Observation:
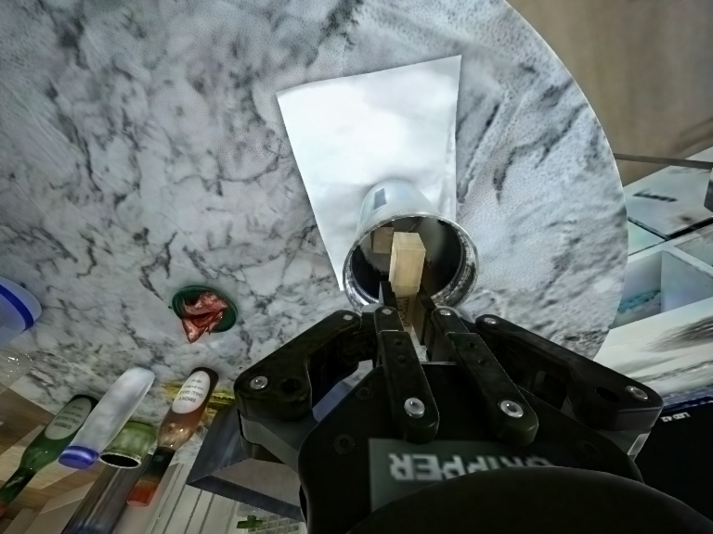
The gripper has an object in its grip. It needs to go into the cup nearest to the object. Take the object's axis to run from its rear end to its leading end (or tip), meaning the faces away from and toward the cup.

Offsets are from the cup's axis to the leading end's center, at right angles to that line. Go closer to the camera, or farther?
Farther.

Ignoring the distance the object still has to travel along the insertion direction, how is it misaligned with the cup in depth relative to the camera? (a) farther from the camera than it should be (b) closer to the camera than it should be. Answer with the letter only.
b

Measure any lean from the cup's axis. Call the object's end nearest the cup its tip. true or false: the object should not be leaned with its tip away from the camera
true

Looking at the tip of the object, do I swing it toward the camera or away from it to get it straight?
Toward
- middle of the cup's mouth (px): (409, 278)
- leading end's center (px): (399, 284)
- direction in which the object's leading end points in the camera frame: [0.04, -0.47, 0.88]
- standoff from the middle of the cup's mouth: 10.9 mm
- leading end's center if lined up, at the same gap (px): (412, 288)
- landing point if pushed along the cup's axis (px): (397, 275)
